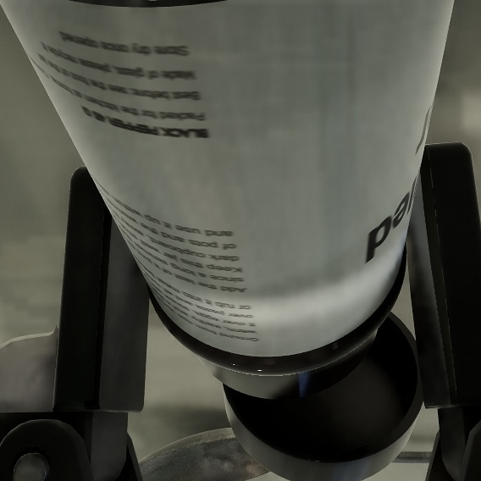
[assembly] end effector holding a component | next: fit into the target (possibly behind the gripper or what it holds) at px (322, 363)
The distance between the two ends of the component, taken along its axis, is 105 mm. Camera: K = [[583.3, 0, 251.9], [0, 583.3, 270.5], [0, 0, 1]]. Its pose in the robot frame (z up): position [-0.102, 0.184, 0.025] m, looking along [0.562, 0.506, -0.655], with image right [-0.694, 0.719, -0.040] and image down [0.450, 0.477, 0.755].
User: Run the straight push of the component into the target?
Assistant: No. Tilt the component's back end 3.6° right and 10.3° away from the camera, pivoting on its leading end. Shift the component 0.95 cm right and 0.30 cm toward the camera. Then slide it straight in.

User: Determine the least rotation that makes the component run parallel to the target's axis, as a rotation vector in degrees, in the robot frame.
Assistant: [7, -7, -4]

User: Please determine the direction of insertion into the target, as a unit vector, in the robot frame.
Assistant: [0.70, 0.72, 0.00]
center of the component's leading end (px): (280, 304)
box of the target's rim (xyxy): [232, 290, 417, 450]
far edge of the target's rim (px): (325, 290)
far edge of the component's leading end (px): (286, 225)
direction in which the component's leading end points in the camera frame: [0.11, 0.51, 0.85]

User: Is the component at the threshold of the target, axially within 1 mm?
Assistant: no
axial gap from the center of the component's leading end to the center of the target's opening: 1.58 cm
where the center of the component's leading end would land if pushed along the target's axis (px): (280, 348)
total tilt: 10.9°
